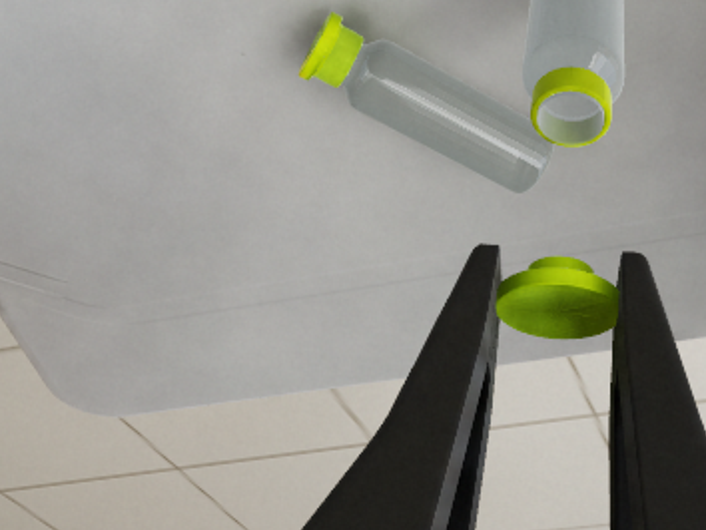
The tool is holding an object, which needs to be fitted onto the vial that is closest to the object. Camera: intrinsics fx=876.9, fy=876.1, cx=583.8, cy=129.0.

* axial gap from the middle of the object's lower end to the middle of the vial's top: 36 mm
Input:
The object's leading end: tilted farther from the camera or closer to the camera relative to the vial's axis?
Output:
closer
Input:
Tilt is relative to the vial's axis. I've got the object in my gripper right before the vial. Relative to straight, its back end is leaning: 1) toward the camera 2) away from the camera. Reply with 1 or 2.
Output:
2
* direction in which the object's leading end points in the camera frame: [0.04, -0.80, 0.60]
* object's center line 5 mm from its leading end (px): (559, 304)
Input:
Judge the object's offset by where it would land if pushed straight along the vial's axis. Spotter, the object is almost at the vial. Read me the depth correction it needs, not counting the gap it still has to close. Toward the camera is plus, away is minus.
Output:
-3 mm
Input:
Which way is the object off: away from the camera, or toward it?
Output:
toward
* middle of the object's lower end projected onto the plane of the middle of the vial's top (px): (571, 106)
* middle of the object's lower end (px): (560, 271)
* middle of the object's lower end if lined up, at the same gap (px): (560, 283)
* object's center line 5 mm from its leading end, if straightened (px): (559, 300)
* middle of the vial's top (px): (570, 118)
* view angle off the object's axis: 62 degrees
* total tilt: 11 degrees
